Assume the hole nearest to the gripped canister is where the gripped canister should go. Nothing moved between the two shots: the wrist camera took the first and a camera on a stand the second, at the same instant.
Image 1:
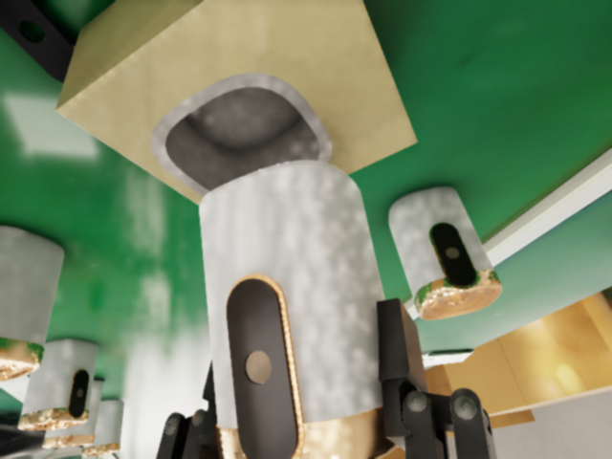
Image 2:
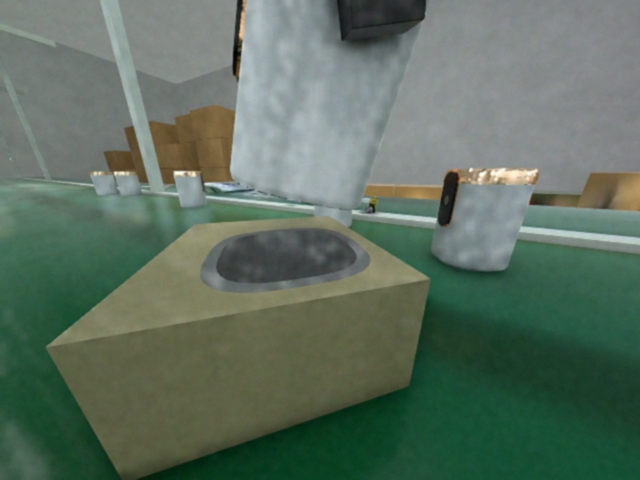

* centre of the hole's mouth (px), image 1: (246, 152)
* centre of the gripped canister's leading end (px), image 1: (282, 197)
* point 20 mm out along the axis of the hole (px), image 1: (250, 195)
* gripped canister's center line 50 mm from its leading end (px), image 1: (307, 351)
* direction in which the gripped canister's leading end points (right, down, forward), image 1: [-0.16, -0.94, 0.29]
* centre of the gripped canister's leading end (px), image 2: (295, 189)
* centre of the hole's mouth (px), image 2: (287, 248)
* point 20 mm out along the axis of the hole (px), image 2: (284, 197)
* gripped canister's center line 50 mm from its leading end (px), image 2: (328, 36)
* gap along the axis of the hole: 22.1 mm
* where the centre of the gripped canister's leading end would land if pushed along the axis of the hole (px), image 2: (297, 240)
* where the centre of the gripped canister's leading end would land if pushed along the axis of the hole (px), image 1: (275, 150)

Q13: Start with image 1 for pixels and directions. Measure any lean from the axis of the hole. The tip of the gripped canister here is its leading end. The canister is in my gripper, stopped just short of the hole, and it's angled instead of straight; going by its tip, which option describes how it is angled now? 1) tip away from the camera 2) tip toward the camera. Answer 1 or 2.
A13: 2

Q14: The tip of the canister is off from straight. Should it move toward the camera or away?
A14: away

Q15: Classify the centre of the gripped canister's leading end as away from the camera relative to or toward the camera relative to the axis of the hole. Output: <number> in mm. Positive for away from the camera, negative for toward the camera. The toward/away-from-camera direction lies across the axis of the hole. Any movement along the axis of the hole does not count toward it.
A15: 0.5
